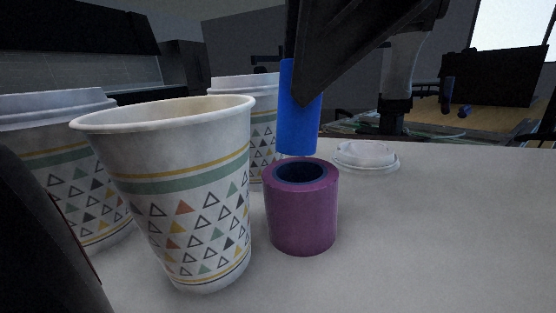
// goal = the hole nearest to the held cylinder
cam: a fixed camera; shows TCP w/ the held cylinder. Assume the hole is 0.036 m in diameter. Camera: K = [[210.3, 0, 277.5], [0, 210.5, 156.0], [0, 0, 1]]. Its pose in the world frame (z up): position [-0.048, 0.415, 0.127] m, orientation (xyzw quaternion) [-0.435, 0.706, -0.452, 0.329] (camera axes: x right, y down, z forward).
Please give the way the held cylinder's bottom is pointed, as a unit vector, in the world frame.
[-0.03, 0.16, -0.99]
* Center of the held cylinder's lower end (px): (295, 150)
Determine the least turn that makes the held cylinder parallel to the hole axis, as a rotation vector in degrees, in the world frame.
[-9, -2, 0]
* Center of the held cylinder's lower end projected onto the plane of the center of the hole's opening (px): (296, 171)
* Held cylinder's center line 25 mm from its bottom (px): (298, 115)
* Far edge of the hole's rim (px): (298, 161)
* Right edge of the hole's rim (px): (323, 170)
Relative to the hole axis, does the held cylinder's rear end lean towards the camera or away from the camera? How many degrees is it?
Away, 6°
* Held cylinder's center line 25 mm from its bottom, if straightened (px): (293, 116)
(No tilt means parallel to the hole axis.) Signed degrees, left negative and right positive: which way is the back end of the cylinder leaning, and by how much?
+7°
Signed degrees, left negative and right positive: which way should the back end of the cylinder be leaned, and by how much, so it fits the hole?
-7°
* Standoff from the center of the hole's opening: 17.2 mm
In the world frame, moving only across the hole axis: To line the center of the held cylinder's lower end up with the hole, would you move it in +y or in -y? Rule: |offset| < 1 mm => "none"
-y
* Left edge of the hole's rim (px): (275, 171)
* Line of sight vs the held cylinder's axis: 75°
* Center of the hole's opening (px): (299, 171)
